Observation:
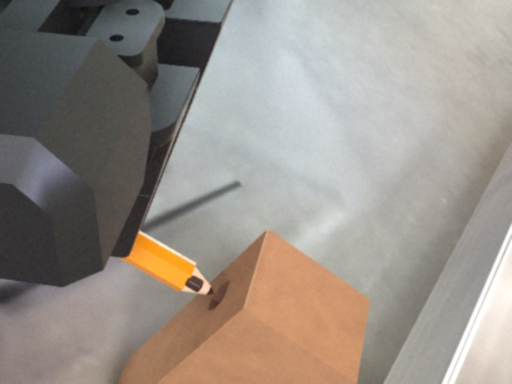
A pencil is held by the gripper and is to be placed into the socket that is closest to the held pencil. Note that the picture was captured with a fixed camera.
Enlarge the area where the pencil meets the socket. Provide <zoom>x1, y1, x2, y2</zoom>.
<zoom>120, 210, 250, 340</zoom>
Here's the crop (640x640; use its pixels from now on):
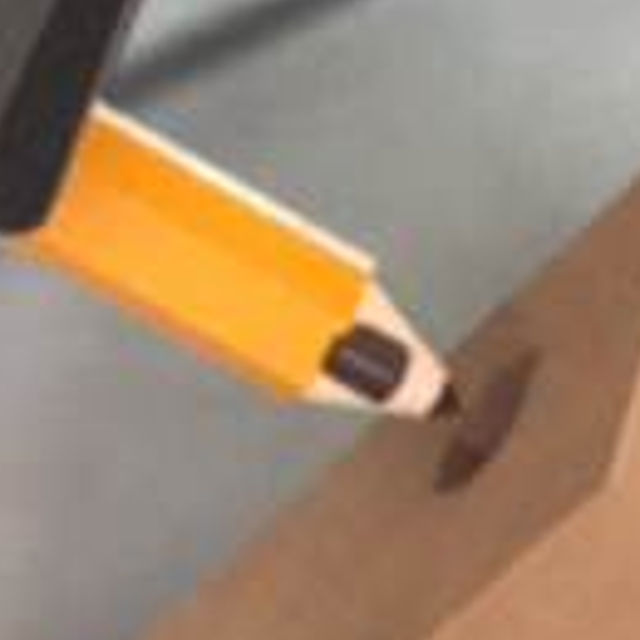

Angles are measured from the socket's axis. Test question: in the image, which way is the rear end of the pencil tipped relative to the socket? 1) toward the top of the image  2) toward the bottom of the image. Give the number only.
2

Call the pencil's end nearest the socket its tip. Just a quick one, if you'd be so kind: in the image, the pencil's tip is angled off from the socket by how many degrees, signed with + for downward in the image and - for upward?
-4°
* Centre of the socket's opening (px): (487, 422)
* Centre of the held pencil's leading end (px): (467, 414)
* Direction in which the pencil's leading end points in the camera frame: [0.84, 0.50, 0.20]
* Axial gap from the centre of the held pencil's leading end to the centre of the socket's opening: 1 mm
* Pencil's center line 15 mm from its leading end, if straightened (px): (270, 283)
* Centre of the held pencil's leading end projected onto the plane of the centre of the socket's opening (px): (485, 425)
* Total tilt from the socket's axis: 5°
